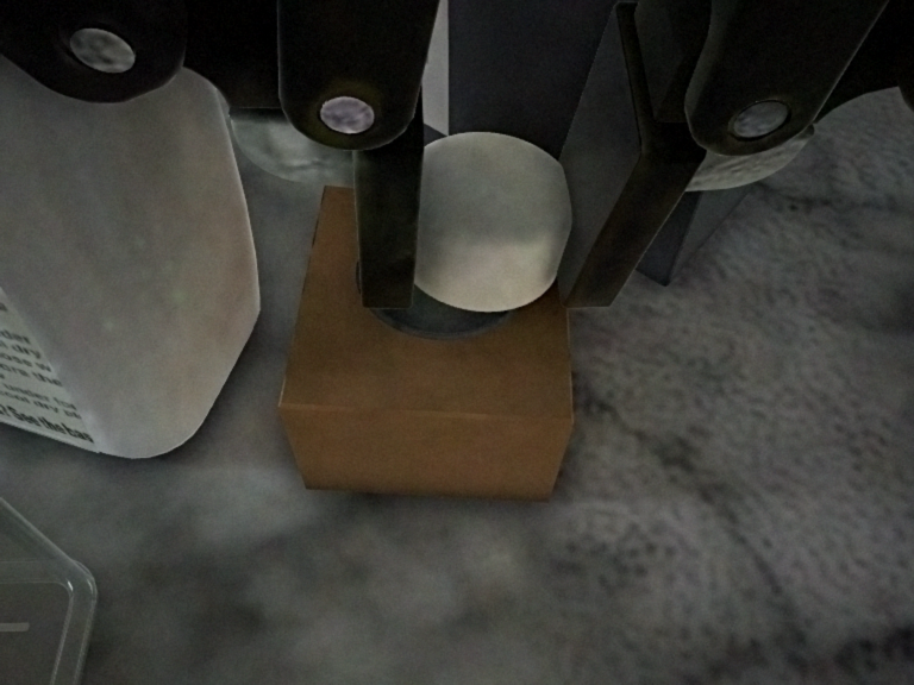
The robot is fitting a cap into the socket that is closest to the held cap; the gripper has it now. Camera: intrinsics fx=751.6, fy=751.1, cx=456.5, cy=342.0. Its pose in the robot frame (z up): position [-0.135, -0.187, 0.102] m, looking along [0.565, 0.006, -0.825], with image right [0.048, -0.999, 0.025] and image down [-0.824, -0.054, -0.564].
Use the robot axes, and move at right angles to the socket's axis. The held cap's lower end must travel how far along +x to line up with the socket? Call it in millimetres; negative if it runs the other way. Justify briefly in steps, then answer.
Move right ≈ -5.3 mm, along [0.01, -1.00, 0.00]
Move farther from the camera ≈ 1.0 mm, along [1.00, 0.01, 0.00]
x: -5.3 × 0.01 + 1.0 × 1.0 = 0.9 mm
Answer: +0.9
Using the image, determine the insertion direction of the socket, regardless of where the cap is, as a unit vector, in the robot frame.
[0.00, 0.00, -1.00]
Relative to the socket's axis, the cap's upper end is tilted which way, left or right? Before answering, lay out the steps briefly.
Lower end at x=478, y=250
10 mm back along its center line: x=487, y=203
If it were straight, that would be at x=481, y=203
The difference has a component of 5.9 px right
At about 7.06 px/mm, that's 5.9 / 7.06 = 0.8 mm
Its upper end leans asin(0.8 / 10) = 5° that way, so its lower end points left
Answer: right
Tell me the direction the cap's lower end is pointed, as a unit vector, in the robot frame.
[-0.02, 0.08, -1.00]
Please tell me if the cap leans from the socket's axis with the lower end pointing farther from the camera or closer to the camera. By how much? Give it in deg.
closer, 1°
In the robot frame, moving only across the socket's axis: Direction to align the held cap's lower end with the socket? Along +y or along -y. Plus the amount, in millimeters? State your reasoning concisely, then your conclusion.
Move right ≈ -5.3 mm, along [0.01, -1.00, 0.00]
Move farther from the camera ≈ 1.0 mm, along [1.00, 0.01, 0.00]
y: -5.3 × -1.0 + 1.0 × 0.01 = 5.3 mm
Answer: +y, 5.3 mm
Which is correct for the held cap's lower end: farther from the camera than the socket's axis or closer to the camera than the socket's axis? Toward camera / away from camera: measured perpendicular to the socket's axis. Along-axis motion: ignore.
closer
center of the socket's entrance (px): x=443, y=271
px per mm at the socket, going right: 6.2
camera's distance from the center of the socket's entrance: 12.1 cm
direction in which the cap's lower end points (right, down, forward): [-0.11, 0.57, 0.81]
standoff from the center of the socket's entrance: 6.6 mm
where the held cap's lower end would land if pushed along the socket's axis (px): x=476, y=278
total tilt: 5°
